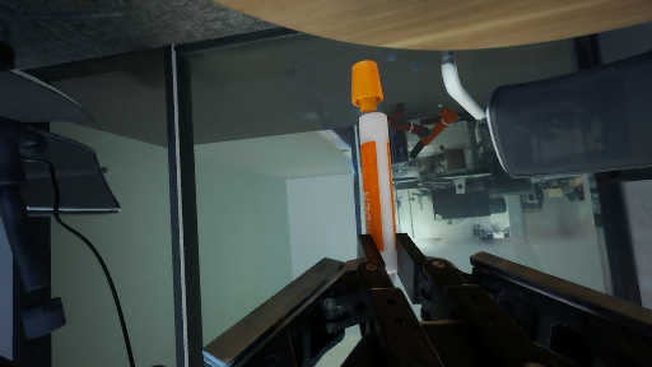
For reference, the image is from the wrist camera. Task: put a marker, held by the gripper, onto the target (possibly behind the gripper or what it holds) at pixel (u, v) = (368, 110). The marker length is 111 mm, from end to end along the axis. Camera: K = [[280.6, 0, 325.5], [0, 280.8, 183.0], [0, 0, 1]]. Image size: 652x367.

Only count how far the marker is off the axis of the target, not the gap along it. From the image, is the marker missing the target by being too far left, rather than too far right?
No

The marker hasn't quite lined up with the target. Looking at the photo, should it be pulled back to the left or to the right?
It should be pulled back to the left.

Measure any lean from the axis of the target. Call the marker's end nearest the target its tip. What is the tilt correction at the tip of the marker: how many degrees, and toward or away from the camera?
5° toward the camera

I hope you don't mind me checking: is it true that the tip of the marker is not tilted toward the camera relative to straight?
Yes
